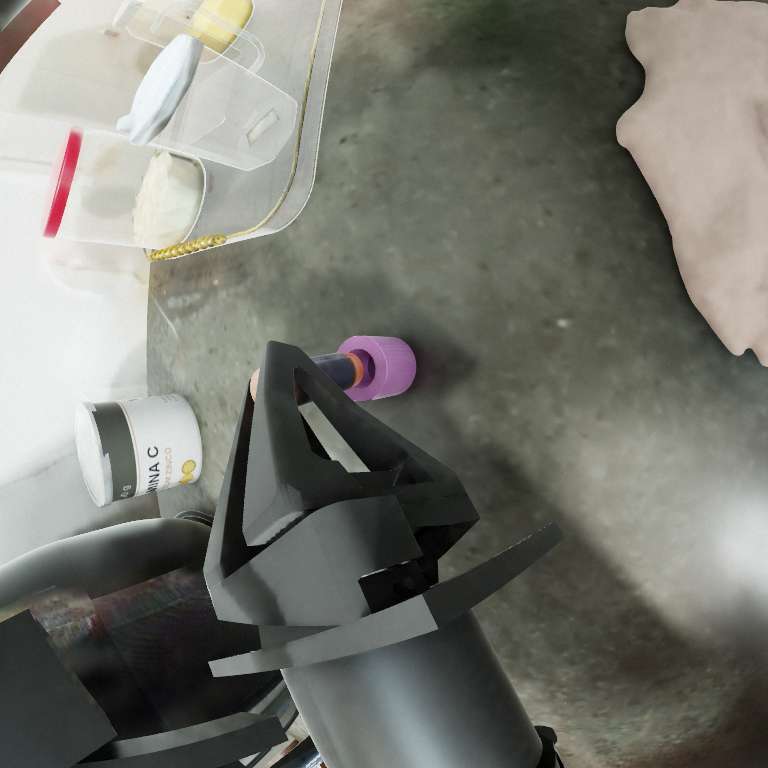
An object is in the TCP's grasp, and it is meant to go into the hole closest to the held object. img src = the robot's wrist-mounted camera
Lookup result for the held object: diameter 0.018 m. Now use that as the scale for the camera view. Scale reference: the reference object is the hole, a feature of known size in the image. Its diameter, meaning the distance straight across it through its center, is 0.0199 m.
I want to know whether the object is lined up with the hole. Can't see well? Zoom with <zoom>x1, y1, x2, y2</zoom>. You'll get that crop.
<zoom>250, 290, 410, 450</zoom>
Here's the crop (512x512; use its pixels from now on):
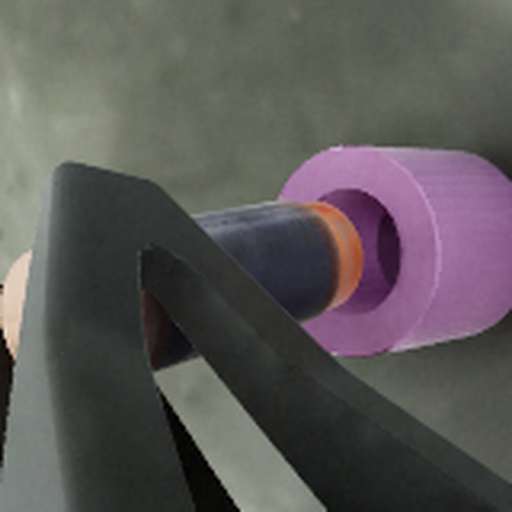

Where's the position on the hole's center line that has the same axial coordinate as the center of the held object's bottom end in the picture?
[317, 254]

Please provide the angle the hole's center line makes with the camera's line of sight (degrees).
36°

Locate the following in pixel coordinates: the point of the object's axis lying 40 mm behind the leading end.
[147, 297]

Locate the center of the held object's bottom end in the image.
[316, 255]

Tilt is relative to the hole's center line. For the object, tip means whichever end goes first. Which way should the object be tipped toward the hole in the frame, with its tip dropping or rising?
dropping

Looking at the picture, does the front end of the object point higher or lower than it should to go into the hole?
higher

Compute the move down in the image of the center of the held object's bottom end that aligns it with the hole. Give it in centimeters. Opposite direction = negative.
-0.01

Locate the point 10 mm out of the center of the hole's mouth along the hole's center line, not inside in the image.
[308, 255]

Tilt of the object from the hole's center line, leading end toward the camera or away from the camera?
Away

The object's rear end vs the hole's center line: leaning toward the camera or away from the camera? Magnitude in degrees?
Toward, 5°

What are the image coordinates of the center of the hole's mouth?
[347, 252]
